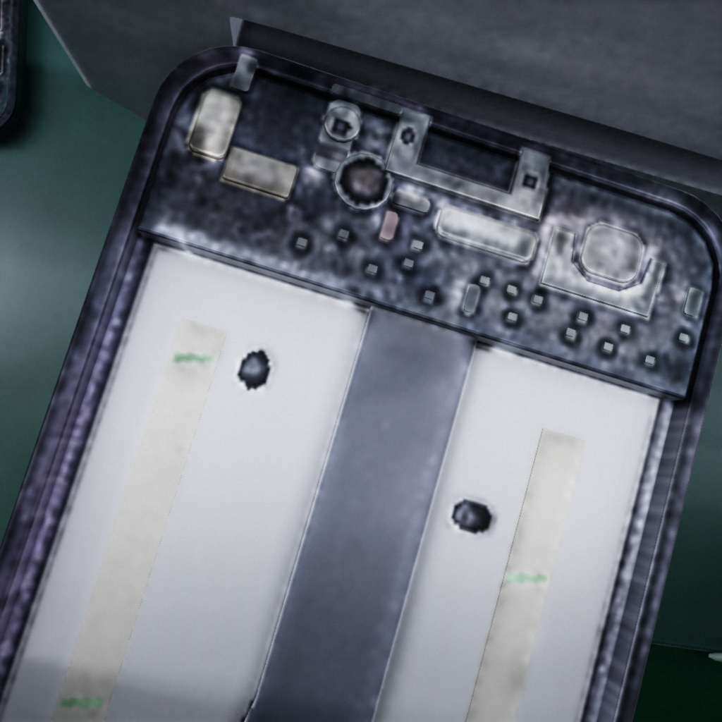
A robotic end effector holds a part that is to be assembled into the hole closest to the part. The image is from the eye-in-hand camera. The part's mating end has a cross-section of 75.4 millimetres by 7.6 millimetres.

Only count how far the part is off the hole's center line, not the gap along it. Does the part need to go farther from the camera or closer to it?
Farther from the camera, by 2.2 mm.
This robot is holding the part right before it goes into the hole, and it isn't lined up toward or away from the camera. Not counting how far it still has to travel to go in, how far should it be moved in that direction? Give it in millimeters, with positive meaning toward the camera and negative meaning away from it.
-2.2 mm
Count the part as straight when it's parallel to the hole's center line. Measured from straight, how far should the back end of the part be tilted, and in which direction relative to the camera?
3.6°, away from the camera
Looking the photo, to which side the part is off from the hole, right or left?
Left
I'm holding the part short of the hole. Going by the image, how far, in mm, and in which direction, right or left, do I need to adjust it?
7.3 mm, right
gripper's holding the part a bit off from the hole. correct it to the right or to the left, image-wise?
to the right
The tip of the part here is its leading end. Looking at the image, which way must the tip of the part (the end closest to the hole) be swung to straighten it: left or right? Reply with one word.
left
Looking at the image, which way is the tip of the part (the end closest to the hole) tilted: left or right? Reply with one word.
right
